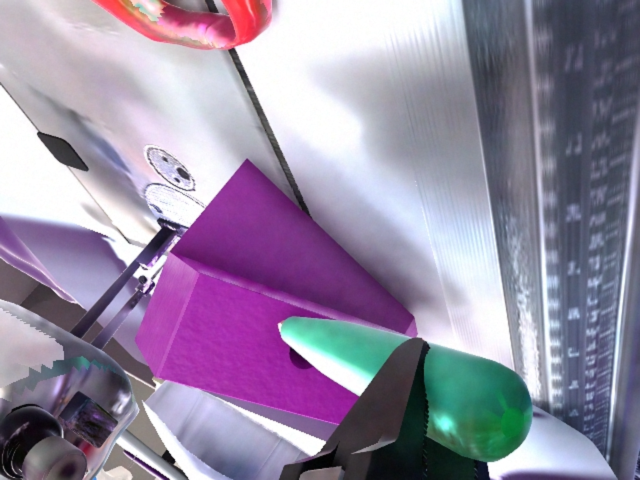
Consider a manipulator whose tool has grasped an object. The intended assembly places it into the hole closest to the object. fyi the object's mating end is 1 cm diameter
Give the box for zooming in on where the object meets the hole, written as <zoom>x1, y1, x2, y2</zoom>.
<zoom>190, 250, 330, 390</zoom>
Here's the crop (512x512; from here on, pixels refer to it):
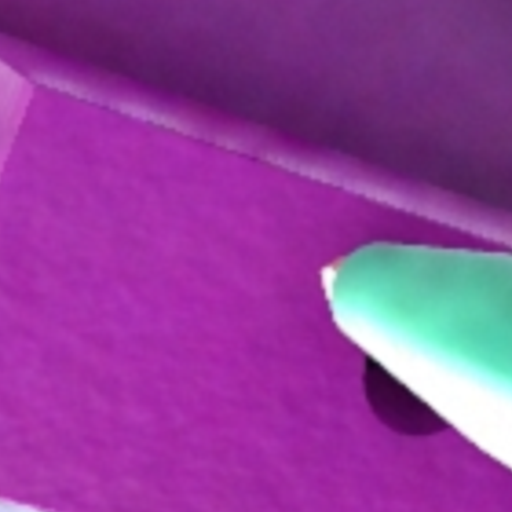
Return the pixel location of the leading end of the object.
(327,272)
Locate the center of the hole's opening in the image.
(426,370)
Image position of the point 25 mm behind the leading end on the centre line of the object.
(469,332)
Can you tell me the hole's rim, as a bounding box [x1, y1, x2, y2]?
[363, 304, 487, 436]
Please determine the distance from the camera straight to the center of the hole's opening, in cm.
20.3 cm
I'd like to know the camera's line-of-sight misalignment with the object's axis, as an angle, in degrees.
27 degrees
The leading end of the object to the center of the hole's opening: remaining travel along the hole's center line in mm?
2.3 mm
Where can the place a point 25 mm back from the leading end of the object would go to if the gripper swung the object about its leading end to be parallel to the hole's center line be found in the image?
(450,358)
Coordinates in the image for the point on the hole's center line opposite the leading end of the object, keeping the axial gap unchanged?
(437,378)
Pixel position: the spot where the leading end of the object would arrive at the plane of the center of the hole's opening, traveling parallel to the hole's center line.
(317,265)
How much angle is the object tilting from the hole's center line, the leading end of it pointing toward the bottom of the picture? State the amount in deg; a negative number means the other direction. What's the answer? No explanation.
4
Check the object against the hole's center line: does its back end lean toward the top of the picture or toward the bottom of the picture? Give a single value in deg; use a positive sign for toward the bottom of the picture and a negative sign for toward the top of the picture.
-4
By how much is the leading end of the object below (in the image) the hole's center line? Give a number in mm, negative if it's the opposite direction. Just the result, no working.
-10.4
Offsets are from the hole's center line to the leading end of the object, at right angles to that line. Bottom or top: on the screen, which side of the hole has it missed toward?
top
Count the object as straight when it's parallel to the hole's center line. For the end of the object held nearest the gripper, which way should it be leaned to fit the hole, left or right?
left
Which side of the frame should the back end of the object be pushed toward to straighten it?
Left
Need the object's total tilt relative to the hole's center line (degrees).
5 degrees
